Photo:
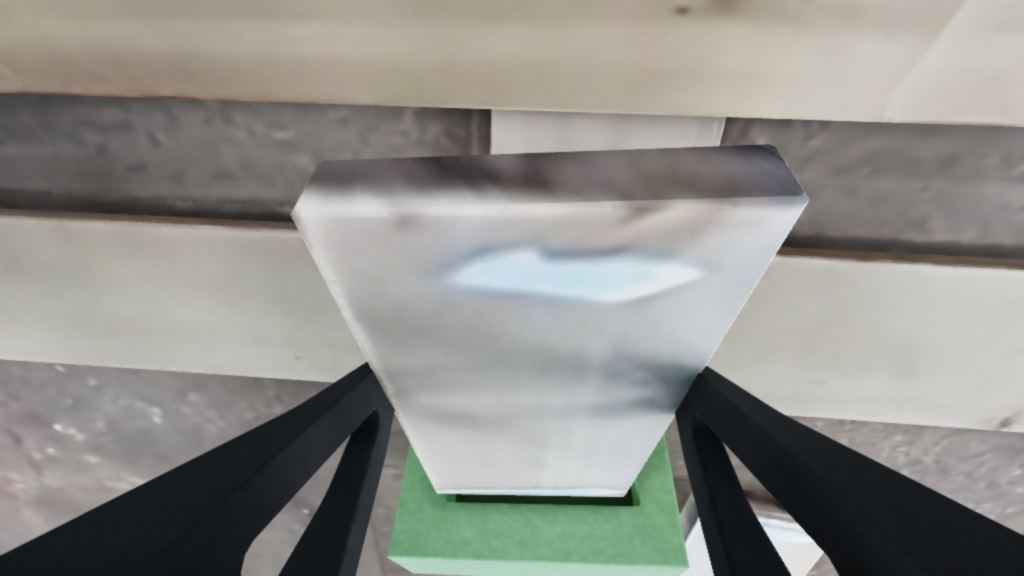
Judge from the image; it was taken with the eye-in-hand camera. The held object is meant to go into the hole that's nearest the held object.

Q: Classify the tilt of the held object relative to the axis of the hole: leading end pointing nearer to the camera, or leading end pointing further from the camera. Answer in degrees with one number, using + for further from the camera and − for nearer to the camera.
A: 1

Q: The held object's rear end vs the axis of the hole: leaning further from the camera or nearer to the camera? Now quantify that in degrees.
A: Nearer, 1 degree

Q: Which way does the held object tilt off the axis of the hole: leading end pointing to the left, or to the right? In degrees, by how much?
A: Left, 3 degrees

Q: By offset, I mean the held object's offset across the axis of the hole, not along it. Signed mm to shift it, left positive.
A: -5.0 mm

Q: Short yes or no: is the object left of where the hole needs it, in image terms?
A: Yes
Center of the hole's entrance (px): (541, 481)
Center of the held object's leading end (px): (528, 477)
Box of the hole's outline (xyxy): [445, 458, 641, 506]
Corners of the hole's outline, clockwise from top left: (451, 458), (634, 461), (641, 506), (445, 502)
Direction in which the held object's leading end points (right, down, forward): [0.03, 0.64, 0.77]
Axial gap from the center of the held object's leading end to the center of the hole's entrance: 0.0051 m
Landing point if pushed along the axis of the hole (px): (529, 481)
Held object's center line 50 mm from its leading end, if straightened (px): (519, 430)
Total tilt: 3 degrees
